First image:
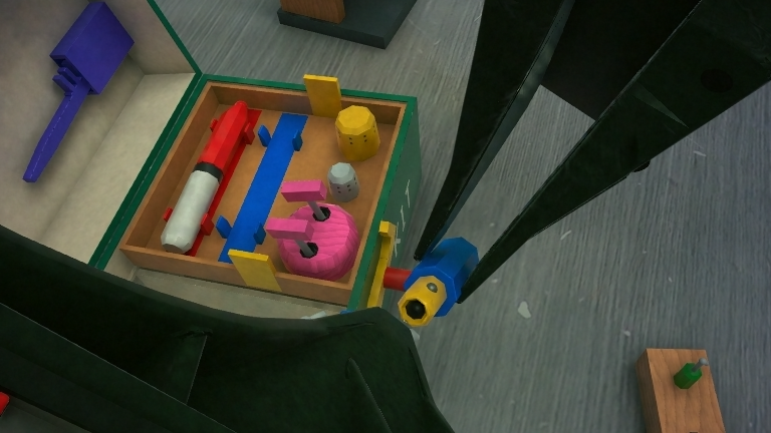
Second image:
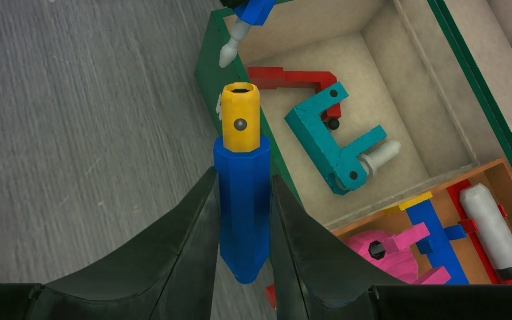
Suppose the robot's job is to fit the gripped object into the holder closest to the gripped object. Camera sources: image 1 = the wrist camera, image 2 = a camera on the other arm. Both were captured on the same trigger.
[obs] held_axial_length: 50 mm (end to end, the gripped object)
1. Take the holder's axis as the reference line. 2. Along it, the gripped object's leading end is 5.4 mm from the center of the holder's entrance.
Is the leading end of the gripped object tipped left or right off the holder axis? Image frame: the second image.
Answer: Left

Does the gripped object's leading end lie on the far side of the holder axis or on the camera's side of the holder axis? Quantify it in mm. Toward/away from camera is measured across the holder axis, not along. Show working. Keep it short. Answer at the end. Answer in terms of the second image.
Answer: The second image: leading end at [221, 66], holder at [240, 88]
The first image: leading end at [417, 337], holder at [414, 311]
Let g be the gap along the axis, d the offset away from the second image's camera, and s the offset to the right in the second image
s ≈ -5.1 mm
In the second image it looks 6.4 mm out along the axis: 0.94 g + 0.35 d + 0.01 s = 6.4
In the first image it looks 5.5 mm out along the axis: 0.46 g + 0.88 d + 0.08 s = 5.5
Solving: g = 5.4 mm, d = 3.9 mm
Answer: Far side, 3.9 mm

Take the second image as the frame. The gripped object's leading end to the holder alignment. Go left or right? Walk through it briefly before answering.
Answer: Leading end at [221, 66], holder at [240, 88]
Gap along the axis ≈ 5.4 mm
Pushed straight in, it lands at [222, 84]
Its miss has a component of 17.5 px left
Scale that way ≈ 3.45 px/mm
Offset = 17.5 / 3.45 = 5.1 mm
Answer: Right

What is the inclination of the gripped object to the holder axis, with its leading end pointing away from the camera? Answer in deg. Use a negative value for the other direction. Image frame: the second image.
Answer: 14
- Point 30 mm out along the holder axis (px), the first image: [380, 355]
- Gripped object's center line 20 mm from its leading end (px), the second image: [252, 6]
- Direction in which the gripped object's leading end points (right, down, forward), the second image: [-0.45, 0.67, 0.59]
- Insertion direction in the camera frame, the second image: [0.03, 0.87, 0.49]
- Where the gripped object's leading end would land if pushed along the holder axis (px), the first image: [422, 330]

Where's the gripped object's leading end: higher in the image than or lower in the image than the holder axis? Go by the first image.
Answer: Lower

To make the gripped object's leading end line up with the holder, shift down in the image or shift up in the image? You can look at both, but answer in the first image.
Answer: Up
